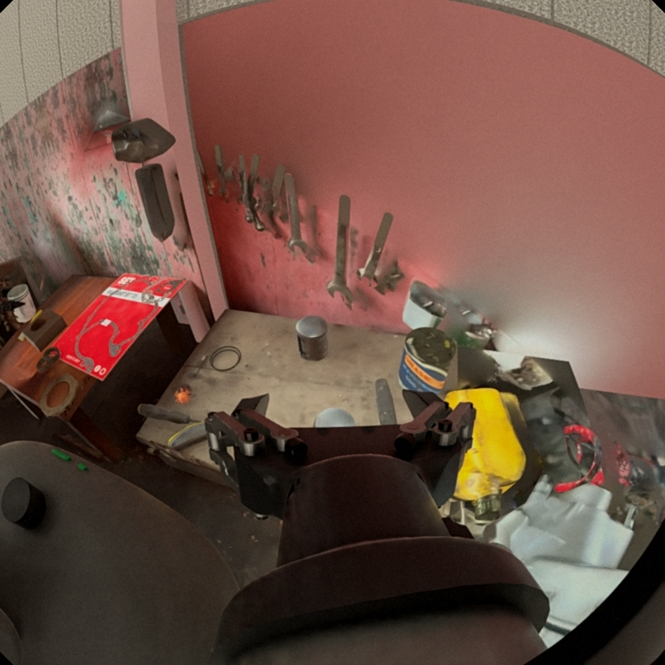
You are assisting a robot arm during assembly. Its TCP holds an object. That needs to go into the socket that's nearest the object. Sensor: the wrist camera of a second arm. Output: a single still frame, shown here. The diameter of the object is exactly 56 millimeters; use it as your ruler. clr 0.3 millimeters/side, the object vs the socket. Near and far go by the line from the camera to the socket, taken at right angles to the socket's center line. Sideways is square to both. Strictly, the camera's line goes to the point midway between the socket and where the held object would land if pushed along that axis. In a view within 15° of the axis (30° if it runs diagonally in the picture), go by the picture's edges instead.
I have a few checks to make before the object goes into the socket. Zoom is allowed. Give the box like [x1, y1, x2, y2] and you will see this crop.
[0, 270, 100, 370]
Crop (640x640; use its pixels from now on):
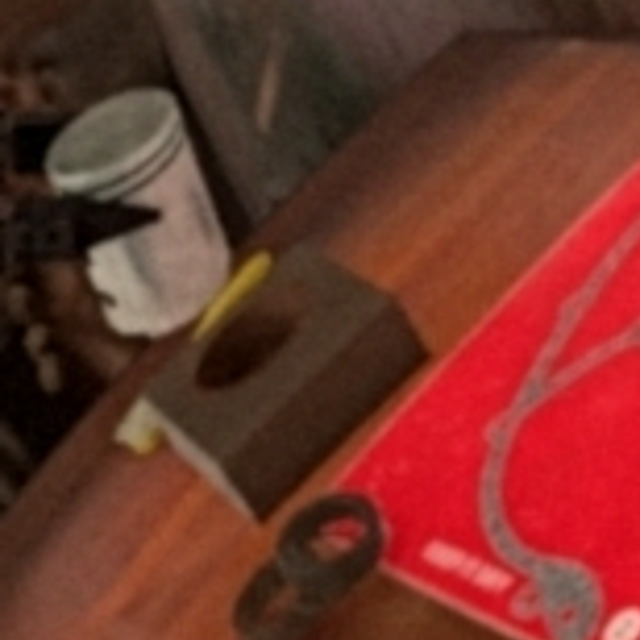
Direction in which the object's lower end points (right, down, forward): [-0.18, 0.76, 0.62]
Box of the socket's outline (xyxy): [194, 289, 305, 391]
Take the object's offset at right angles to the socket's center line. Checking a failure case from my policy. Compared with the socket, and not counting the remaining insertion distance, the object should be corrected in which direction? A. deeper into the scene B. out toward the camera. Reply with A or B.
B
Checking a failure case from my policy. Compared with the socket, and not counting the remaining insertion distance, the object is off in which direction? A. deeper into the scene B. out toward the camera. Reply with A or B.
A
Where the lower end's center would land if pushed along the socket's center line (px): (211, 354)
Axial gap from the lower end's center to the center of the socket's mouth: 32.1 mm
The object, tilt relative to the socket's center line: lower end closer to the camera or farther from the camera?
Farther
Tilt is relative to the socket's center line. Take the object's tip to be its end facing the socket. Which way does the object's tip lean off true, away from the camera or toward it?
Away
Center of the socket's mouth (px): (249, 339)
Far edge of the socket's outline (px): (234, 316)
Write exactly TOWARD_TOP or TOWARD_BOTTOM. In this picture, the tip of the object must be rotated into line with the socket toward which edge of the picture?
TOWARD_TOP
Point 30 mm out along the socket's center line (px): (211, 277)
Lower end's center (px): (170, 289)
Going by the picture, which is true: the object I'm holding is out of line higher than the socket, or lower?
lower
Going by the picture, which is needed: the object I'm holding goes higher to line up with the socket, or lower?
higher
